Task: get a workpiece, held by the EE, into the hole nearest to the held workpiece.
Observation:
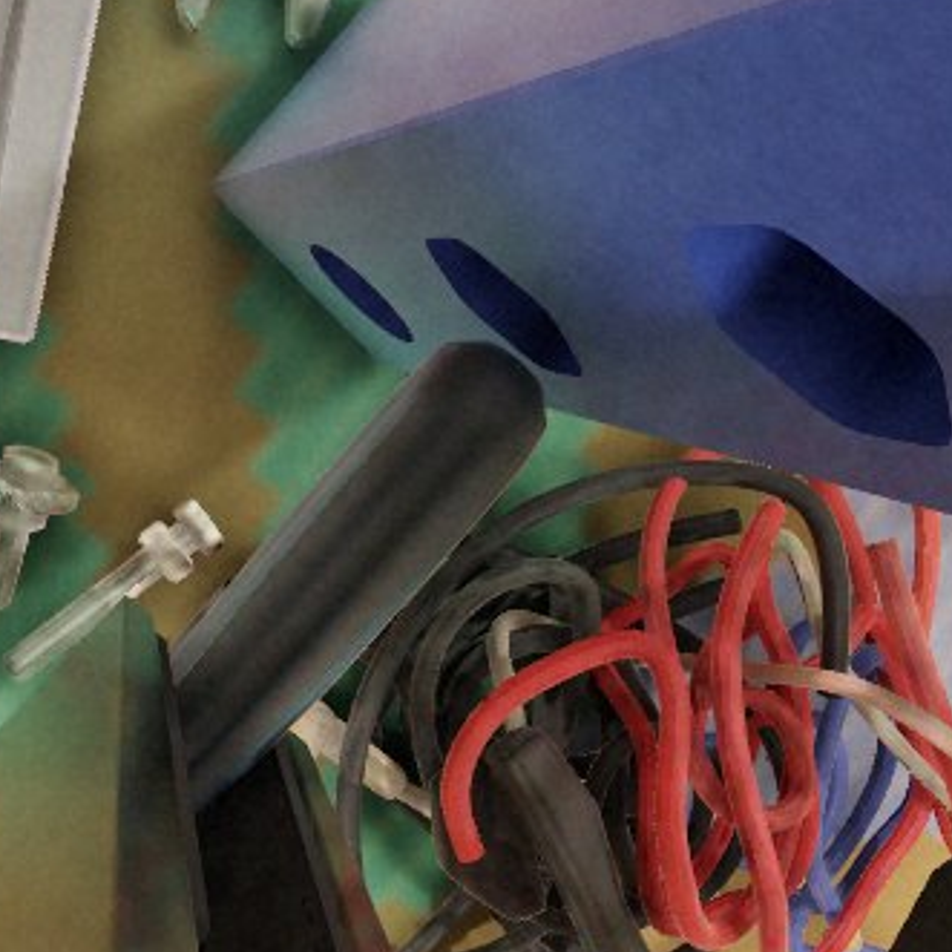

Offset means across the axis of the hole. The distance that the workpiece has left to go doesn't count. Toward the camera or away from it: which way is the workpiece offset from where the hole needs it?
Toward

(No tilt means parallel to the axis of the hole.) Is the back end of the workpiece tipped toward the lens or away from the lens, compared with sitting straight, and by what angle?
Toward the lens, 2.0°

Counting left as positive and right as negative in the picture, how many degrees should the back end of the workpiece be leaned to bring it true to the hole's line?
1.7°

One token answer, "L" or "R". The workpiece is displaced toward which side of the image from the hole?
R

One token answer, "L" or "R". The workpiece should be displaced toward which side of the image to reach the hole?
L

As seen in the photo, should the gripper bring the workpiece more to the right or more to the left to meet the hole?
It should bring it more to the left.
